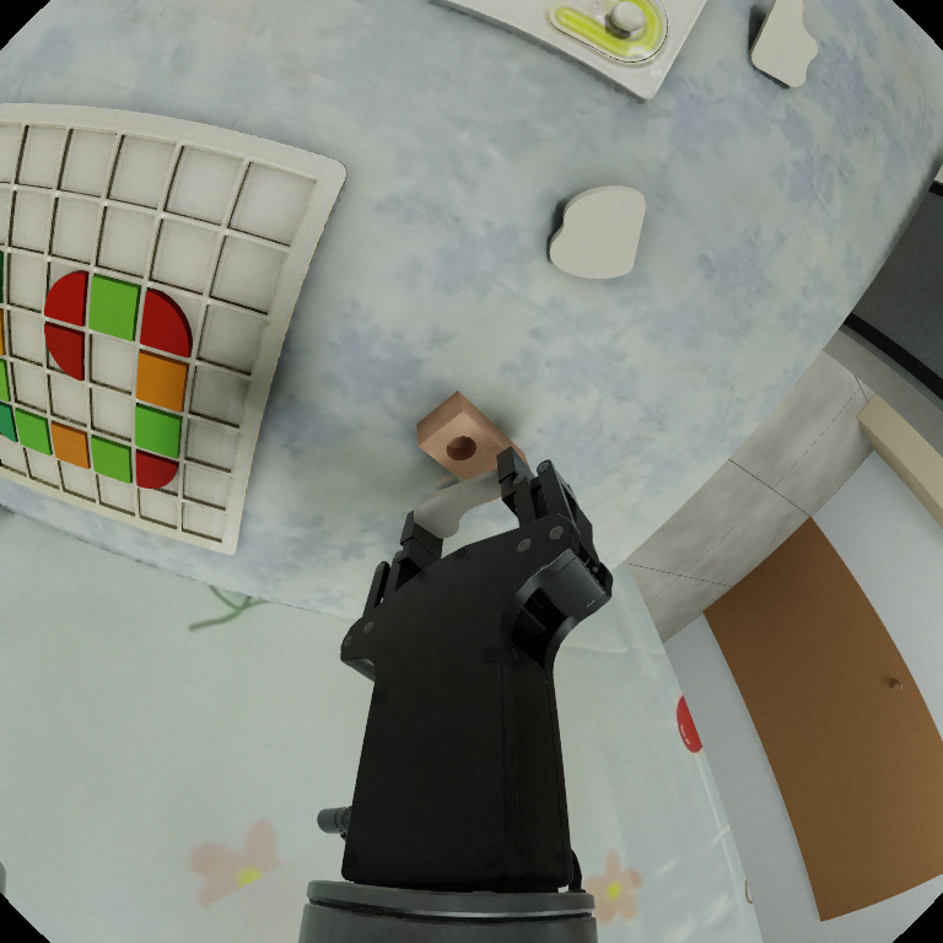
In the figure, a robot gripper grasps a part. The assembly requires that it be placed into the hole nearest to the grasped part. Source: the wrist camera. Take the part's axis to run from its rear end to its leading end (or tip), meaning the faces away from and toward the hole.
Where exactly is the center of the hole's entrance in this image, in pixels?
[461, 448]

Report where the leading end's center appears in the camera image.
[448, 480]

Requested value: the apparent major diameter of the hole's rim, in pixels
31 px

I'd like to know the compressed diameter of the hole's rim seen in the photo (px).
24 px

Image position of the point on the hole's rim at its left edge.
[446, 451]

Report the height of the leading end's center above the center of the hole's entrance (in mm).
16.3 mm

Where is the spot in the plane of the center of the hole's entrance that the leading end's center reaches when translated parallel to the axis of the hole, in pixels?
[444, 456]

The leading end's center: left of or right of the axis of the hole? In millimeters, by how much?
Left, 8.5 mm

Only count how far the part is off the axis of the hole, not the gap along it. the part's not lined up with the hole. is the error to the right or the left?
to the left

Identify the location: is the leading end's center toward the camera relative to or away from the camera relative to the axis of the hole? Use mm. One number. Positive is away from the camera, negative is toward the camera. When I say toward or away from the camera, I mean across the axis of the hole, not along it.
2.9

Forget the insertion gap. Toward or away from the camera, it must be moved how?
Toward the camera
